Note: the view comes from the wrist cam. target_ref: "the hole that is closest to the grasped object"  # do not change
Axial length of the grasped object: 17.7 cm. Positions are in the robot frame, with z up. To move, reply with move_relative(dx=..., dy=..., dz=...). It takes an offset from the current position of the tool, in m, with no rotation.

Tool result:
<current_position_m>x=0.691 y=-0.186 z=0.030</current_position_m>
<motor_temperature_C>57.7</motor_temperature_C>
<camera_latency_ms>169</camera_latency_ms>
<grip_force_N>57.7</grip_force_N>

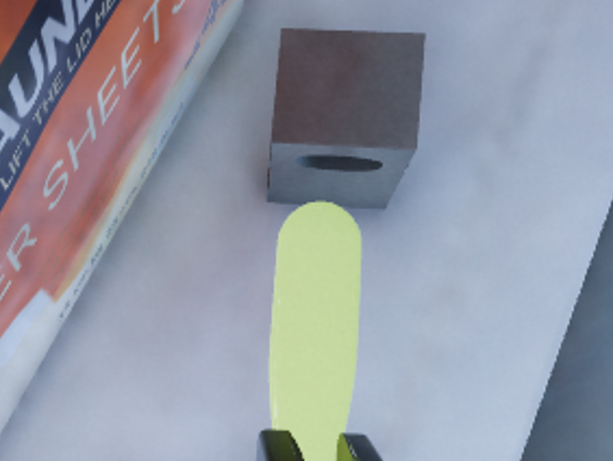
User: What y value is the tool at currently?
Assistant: -0.186
